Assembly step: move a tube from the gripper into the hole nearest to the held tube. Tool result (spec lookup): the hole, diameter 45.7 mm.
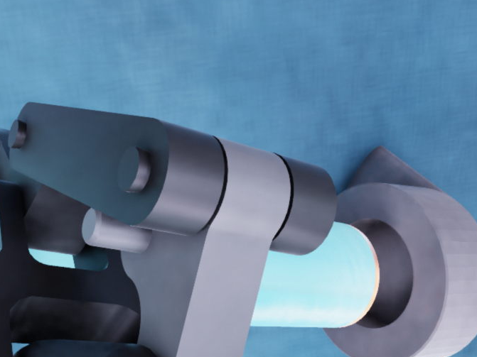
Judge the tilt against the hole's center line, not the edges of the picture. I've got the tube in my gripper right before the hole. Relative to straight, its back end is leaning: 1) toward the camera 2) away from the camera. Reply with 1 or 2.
1
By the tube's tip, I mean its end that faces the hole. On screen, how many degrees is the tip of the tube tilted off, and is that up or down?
4°, down
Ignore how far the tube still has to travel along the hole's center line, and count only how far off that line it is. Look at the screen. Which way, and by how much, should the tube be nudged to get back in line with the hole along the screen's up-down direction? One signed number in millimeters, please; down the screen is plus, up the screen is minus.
-0.6 mm
